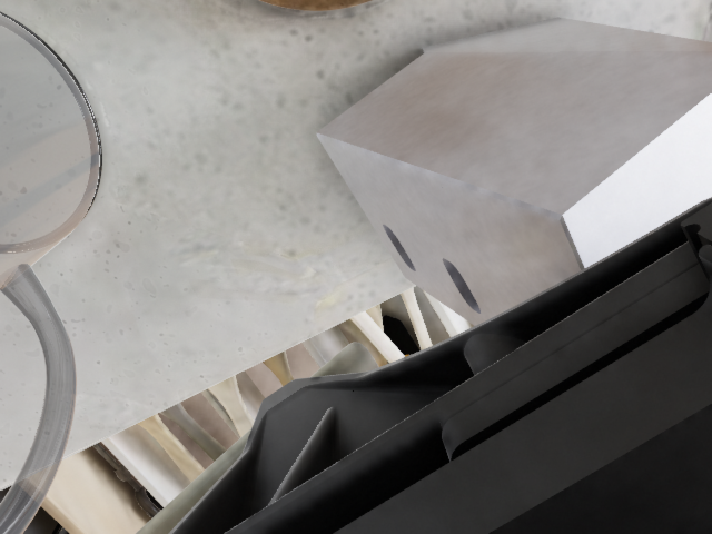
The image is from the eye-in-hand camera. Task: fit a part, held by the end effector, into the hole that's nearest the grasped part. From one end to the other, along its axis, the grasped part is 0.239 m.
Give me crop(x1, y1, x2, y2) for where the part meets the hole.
crop(320, 190, 540, 410)
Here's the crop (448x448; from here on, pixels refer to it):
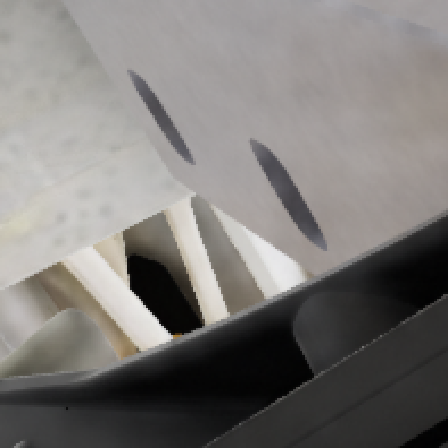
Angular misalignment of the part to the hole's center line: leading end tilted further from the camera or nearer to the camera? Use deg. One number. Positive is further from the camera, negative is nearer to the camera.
+8
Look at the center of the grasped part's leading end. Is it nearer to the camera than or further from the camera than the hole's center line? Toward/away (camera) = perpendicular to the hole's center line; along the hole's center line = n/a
Nearer
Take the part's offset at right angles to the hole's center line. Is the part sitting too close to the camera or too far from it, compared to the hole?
Too close
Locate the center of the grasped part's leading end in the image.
[107, 345]
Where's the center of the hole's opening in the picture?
[289, 195]
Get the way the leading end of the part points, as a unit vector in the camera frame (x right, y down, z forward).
[0.75, -0.61, 0.27]
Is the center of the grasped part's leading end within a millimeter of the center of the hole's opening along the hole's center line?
No
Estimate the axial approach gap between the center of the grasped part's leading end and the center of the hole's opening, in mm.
35
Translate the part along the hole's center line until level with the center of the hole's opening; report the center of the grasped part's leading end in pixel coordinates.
[300, 189]
